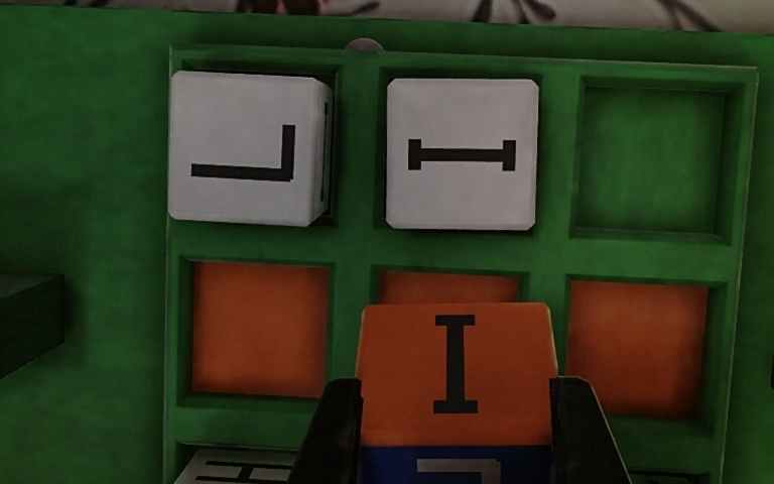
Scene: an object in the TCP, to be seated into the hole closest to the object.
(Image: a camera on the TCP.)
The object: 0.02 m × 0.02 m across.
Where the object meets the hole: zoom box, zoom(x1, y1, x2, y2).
zoom(230, 24, 690, 484)
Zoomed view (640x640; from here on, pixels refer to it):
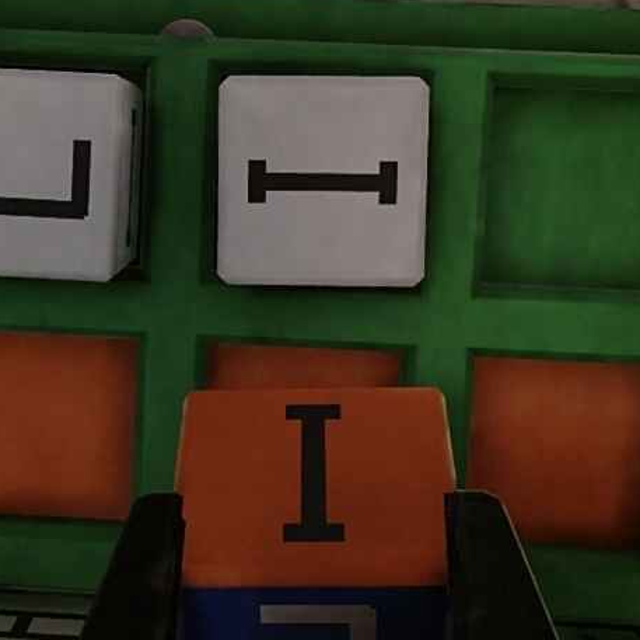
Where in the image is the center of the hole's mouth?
(300, 447)
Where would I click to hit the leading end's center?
(315, 476)
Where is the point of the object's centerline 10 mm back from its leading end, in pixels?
(316, 567)
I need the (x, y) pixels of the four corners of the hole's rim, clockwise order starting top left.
(198, 336), (414, 347), (400, 556), (189, 545)
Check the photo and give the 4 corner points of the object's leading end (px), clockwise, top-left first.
(184, 382), (443, 378), (435, 562), (202, 563)
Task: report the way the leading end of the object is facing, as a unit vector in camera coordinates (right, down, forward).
[0.06, -0.57, 0.82]
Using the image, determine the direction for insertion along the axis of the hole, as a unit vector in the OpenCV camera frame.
[0.04, -0.12, 0.99]
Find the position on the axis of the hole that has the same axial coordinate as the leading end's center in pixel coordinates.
(310, 547)
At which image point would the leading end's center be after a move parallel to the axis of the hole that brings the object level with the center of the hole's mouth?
(304, 394)
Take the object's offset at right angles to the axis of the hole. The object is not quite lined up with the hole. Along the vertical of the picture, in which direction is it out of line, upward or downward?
Upward
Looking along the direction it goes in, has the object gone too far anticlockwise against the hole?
Yes
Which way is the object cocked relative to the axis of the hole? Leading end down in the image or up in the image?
Up
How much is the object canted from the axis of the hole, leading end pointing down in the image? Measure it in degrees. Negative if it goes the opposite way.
-28.1
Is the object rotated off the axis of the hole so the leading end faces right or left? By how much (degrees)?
1.2° right
